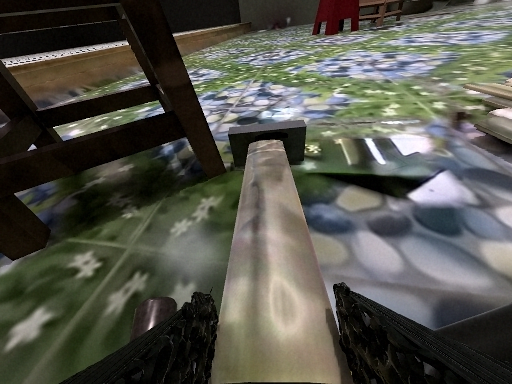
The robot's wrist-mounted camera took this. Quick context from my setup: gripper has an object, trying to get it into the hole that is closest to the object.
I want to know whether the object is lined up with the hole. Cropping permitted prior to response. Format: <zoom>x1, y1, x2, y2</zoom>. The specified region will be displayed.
<zoom>190, 110, 340, 260</zoom>
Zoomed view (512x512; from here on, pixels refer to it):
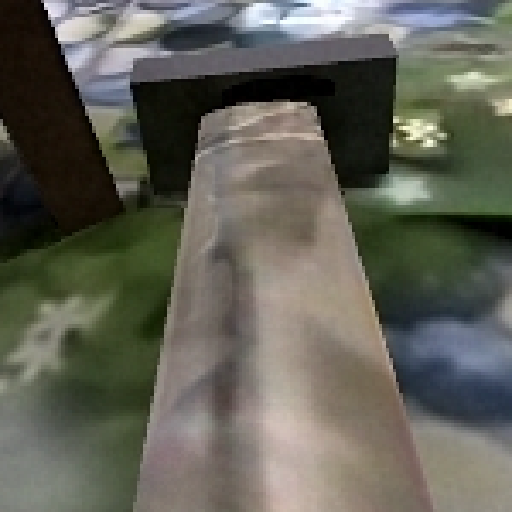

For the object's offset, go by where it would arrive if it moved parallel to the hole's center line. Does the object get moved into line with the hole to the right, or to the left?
right

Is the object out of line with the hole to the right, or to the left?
left

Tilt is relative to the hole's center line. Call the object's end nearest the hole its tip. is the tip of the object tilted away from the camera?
yes

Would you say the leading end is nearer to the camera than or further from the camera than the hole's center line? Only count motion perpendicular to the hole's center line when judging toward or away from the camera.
further
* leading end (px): x=258, y=113
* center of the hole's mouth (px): x=276, y=89
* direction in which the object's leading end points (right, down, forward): [0.03, -0.53, 0.85]
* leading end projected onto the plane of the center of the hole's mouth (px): x=257, y=103
